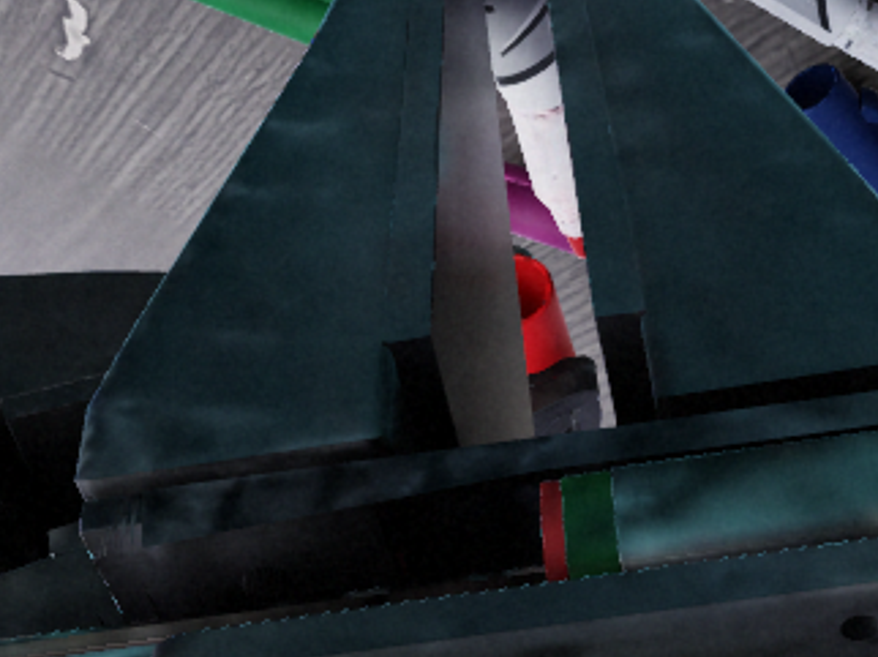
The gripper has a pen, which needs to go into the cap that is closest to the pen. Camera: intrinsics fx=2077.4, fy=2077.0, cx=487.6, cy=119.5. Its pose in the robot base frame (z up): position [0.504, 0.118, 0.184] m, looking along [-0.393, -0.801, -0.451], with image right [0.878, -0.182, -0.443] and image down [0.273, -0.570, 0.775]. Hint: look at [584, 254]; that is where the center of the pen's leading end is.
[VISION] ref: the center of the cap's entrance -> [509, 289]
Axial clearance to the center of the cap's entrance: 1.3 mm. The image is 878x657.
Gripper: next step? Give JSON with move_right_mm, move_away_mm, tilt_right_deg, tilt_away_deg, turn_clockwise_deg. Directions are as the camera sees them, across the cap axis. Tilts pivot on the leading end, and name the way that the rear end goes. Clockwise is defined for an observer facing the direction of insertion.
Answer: {"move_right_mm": -9.9, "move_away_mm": -1.2, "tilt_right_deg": 0, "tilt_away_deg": 0, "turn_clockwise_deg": 0}

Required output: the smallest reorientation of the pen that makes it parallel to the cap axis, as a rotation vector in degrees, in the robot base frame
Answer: [0, 0, 0]

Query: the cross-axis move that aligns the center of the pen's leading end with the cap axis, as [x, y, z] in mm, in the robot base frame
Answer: [-7.0, 0.2, 7.2]

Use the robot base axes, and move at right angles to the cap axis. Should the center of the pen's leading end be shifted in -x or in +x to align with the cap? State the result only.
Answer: -x

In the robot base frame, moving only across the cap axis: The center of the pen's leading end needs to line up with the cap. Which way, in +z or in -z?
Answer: +z

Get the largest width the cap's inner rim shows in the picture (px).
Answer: 75

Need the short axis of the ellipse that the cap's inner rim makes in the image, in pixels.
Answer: 62

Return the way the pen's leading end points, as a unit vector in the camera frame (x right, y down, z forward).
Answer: [0.16, 0.59, 0.79]

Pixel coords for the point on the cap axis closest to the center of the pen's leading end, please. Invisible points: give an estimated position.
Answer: [508, 283]

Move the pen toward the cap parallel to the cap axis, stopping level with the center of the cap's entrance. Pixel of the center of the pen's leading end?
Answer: [586, 260]

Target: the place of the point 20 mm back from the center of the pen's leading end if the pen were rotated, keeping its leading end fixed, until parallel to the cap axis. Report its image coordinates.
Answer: [562, 159]

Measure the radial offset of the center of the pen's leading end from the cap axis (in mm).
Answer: 10.0
